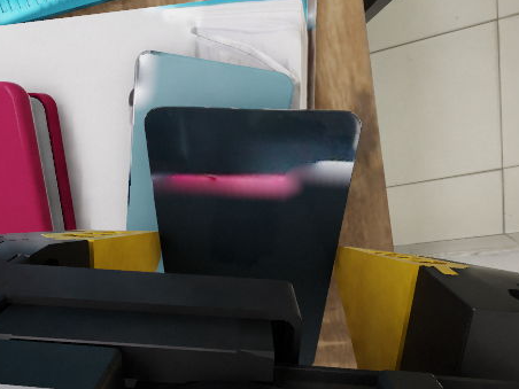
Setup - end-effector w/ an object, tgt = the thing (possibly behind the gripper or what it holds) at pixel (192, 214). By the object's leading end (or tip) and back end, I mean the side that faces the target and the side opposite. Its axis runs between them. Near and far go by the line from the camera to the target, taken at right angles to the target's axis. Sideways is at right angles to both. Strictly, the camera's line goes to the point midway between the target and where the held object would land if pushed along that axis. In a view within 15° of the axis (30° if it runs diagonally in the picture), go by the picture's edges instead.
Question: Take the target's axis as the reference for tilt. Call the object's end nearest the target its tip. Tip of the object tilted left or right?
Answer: Left
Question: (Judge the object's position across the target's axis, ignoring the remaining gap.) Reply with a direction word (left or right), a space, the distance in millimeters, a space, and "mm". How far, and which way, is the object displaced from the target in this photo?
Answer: right 35.8 mm
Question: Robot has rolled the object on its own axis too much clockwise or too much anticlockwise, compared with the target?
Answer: anticlockwise
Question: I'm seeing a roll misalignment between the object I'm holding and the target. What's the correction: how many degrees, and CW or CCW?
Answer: 8° CW
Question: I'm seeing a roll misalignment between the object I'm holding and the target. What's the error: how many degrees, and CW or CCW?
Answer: 8° CCW
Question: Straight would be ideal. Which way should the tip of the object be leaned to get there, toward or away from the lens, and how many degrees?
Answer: Away from the lens, 6°
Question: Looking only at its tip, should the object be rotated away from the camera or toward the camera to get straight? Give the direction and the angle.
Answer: Away from the camera, 6°
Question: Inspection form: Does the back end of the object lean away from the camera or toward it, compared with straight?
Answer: The back end leans 6° away from the camera.
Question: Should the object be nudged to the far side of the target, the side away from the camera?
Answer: No
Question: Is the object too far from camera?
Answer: Yes
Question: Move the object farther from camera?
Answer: No
